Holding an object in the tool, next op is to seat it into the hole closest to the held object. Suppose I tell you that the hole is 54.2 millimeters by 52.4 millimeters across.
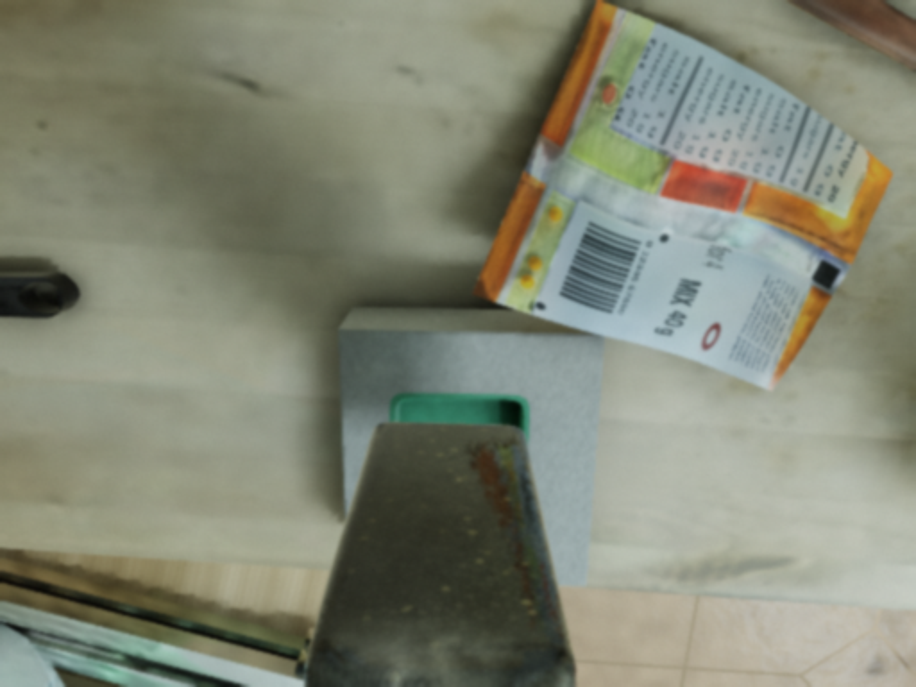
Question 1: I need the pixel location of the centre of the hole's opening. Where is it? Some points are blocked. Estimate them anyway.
[458, 456]
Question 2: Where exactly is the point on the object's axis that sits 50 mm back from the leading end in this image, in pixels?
[444, 572]
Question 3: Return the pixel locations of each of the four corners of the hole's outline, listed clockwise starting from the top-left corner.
[394, 397], [524, 399], [520, 512], [395, 509]
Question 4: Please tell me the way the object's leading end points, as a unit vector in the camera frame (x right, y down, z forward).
[0.00, -0.28, 0.96]
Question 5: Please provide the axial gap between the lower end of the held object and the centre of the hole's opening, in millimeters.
52 mm
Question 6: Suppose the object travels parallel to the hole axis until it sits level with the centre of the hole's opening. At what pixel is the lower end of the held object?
[451, 429]
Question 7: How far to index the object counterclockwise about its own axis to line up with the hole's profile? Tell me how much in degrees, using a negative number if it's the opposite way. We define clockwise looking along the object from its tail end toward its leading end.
1
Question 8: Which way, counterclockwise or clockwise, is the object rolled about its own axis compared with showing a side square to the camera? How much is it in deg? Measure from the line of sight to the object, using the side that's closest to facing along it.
0°
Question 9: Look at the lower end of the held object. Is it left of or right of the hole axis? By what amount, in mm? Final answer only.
left, 4 mm
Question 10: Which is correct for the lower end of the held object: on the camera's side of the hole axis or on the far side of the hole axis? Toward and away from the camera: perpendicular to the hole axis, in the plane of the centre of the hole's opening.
camera's side
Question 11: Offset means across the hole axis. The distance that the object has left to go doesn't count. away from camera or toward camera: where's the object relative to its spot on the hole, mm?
toward camera, 12 mm
